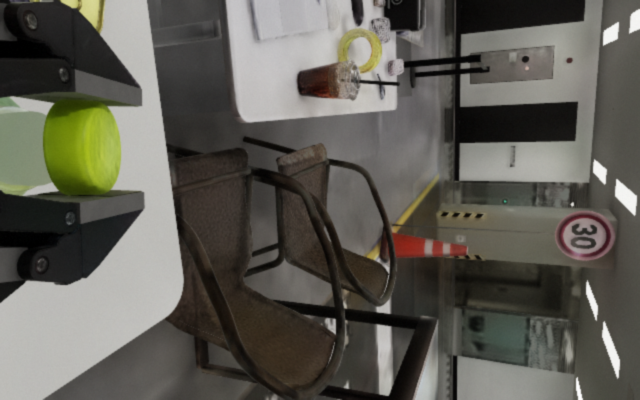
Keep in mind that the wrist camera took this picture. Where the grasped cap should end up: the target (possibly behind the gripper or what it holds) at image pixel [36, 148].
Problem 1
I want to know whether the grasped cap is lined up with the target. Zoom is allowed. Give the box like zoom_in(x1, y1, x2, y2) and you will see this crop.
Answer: zoom_in(0, 70, 180, 250)
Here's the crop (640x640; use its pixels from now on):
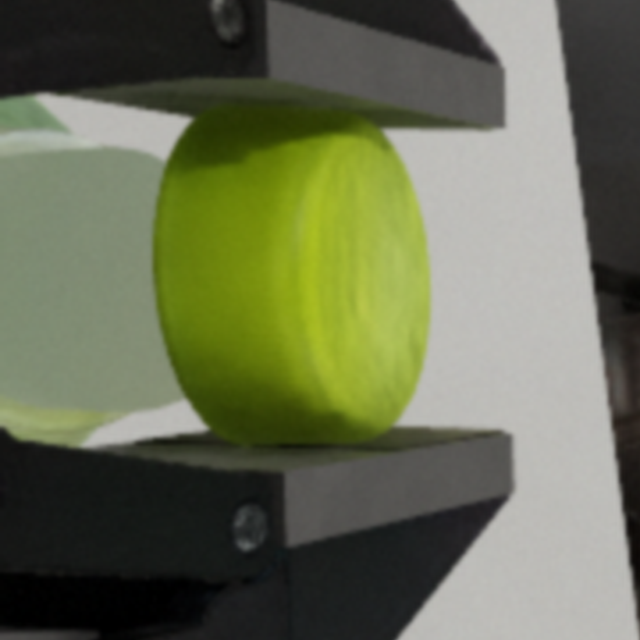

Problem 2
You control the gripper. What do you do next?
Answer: Tilt the grasped cap's tail end 27 deg closer to the camera, pivoting on its leading end. Move the grasped cap 5 mm farther from the camera. Then push it straight on.

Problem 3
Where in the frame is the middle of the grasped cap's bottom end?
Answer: (244, 277)

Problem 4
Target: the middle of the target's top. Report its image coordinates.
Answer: (128, 280)

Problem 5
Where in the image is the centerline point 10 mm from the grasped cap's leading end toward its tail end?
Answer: (358, 277)

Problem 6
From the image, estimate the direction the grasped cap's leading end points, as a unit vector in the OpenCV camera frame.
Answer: [-1.00, 0.01, -0.08]

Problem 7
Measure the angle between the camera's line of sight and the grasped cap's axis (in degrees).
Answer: 65

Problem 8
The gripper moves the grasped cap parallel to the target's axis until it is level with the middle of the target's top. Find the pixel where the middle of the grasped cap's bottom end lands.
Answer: (82, 280)
